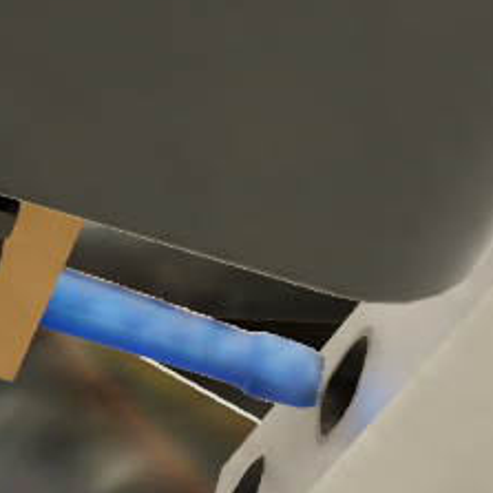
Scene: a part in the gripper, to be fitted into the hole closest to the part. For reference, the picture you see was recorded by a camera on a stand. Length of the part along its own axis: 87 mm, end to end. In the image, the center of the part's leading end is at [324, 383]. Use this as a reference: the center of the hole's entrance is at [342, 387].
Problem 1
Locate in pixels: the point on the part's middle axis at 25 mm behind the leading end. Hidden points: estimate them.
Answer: [100, 315]

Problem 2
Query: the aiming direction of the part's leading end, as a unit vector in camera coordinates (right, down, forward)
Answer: [0.91, 0.27, 0.31]

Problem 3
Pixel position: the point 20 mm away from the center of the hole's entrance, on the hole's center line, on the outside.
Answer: [177, 299]

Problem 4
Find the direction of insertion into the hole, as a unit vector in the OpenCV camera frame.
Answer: [0.85, 0.45, 0.28]

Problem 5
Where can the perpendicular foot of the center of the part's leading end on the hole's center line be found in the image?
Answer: [327, 379]

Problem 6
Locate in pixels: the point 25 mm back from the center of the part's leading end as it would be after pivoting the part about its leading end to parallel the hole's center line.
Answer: [117, 272]

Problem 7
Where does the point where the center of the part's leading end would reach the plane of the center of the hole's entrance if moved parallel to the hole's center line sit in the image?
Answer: [339, 391]

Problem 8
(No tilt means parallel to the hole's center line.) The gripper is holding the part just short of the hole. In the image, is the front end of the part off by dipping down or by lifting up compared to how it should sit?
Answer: up

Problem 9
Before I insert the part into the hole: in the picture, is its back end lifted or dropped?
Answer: Dropped

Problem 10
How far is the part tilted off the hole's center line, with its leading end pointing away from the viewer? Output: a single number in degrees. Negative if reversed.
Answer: 2.0
